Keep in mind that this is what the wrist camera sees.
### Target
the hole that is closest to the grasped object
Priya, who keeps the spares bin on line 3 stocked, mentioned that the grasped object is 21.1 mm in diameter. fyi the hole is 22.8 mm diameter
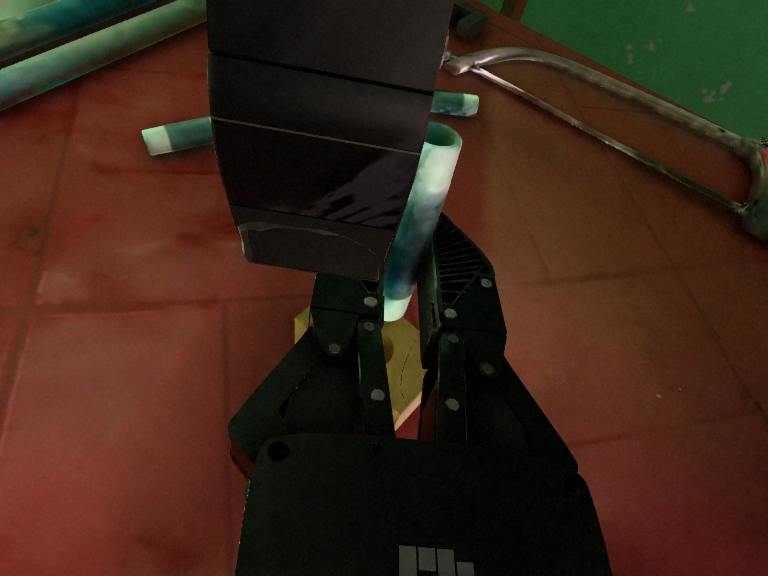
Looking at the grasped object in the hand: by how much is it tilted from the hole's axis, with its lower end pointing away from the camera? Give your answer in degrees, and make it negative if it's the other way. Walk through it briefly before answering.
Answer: Lower end at (385, 306)
50 mm back along its center line: (408, 228)
If it were straight, that would be at (405, 242)
The difference has a component of 15.7 px away from the camera
At about 1.85 px/mm, that's 15.7 / 1.85 = 8.5 mm
Its tail end leans asin(8.5 / 50) = 10° that way, so its lower end points toward the camera
Answer: -10
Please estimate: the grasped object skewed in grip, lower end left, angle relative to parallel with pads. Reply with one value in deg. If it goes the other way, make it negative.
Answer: 0
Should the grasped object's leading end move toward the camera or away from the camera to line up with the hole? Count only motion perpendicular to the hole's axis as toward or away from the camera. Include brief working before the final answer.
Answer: Lower end at (385, 306), hole at (373, 347)
Gap along the axis ≈ 33.7 mm
Pushed straight in, it lands at (376, 337)
Its miss has a component of 10.5 px away from the camera
Scale that way ≈ 1.63 px/mm
Offset = 10.5 / 1.63 = 6.4 mm
Answer: toward
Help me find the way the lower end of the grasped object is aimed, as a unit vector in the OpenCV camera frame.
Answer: [-0.18, 0.68, 0.71]
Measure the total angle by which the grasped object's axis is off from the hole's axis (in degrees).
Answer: 10°
